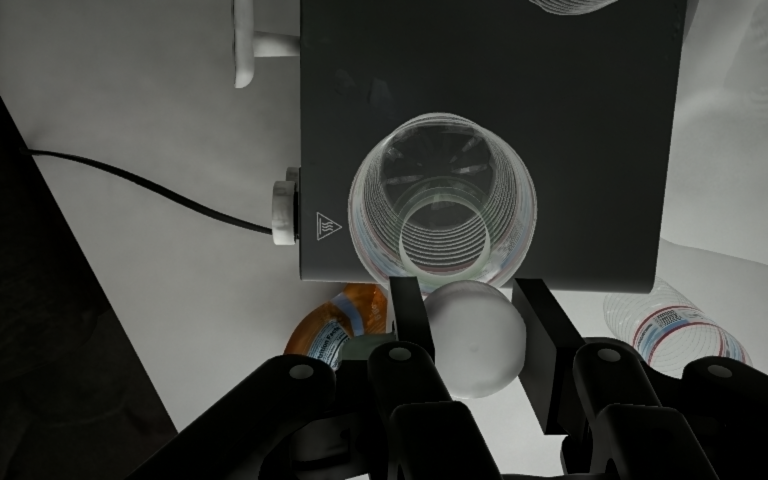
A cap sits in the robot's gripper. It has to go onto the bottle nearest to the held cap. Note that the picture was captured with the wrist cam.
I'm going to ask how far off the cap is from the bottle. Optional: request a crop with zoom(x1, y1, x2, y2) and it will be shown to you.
zoom(340, 100, 710, 470)
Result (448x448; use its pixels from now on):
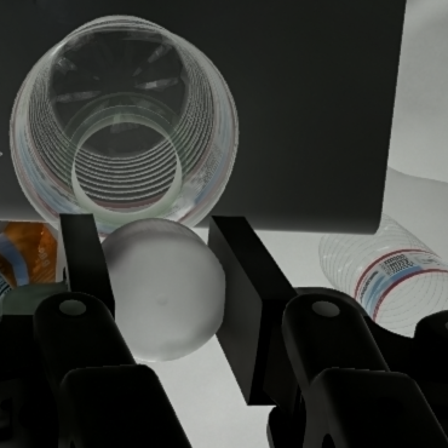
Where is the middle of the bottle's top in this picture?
[125, 166]
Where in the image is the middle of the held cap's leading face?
[151, 281]
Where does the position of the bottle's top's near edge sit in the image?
[119, 105]
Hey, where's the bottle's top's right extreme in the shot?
[187, 159]
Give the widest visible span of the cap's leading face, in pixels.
131 px
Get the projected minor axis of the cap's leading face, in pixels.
124 px
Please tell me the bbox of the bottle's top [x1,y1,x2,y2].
[64, 105, 187, 224]
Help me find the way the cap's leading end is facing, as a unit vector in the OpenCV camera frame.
[-0.06, -0.17, 0.98]
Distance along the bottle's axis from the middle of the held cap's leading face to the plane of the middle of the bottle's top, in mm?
Hard to tell from nearly end-on: about 18 to 37 mm. A side view would settle it.
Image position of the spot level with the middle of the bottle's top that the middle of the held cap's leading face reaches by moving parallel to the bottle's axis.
[147, 247]
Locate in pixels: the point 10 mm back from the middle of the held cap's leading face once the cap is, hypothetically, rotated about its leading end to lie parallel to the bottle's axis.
[154, 300]
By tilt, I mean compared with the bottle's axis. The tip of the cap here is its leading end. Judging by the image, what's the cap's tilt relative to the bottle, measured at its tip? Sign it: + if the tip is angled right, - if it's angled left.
-8°
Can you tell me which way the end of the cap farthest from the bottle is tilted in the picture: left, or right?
Right
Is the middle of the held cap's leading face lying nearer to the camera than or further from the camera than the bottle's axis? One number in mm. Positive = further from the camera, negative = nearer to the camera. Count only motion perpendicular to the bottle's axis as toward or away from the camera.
20.0
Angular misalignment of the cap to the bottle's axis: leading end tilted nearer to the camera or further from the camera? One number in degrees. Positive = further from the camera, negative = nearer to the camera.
2
